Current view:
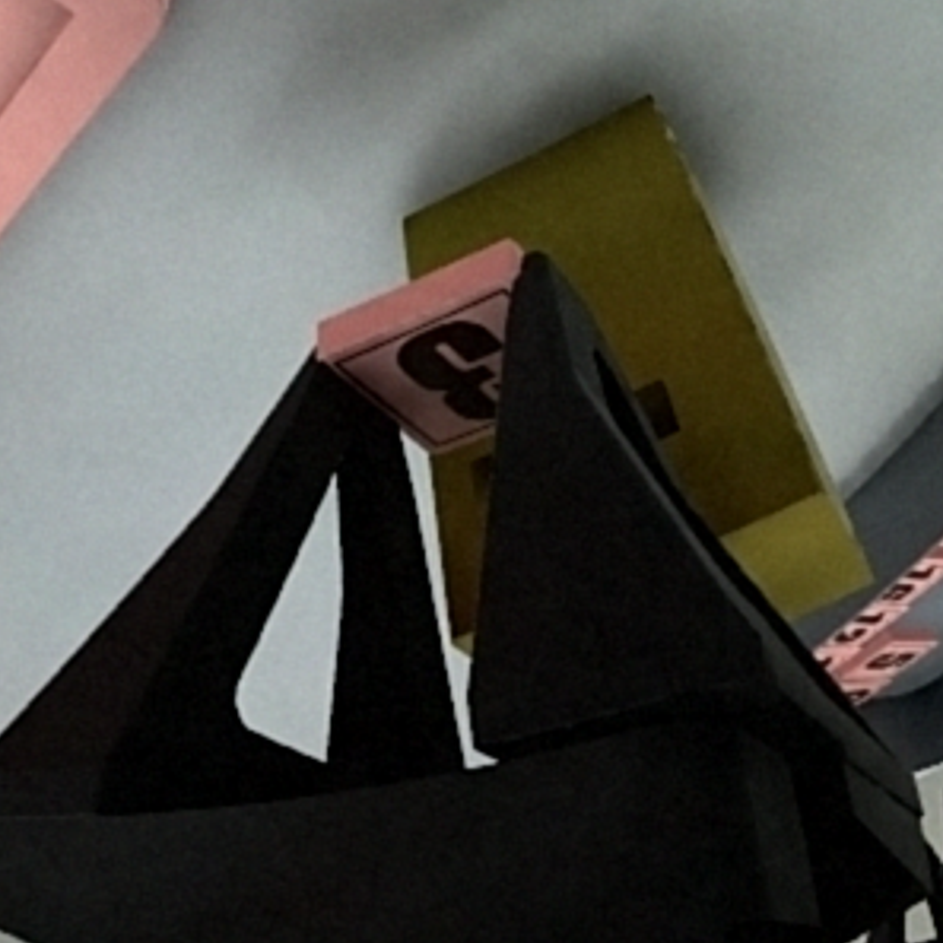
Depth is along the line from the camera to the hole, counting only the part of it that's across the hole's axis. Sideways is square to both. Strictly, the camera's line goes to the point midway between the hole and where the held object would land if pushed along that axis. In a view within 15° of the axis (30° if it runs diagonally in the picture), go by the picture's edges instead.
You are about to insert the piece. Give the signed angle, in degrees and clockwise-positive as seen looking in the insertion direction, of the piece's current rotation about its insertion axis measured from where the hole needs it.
+4°

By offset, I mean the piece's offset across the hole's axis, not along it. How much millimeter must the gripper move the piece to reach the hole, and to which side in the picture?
1.5 mm to the right

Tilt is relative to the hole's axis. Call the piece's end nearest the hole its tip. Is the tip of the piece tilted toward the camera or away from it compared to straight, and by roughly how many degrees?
Away from the camera, 3°

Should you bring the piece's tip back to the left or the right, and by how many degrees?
The left, 4°

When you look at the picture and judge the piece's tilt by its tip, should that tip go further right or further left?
The tip should go further left.
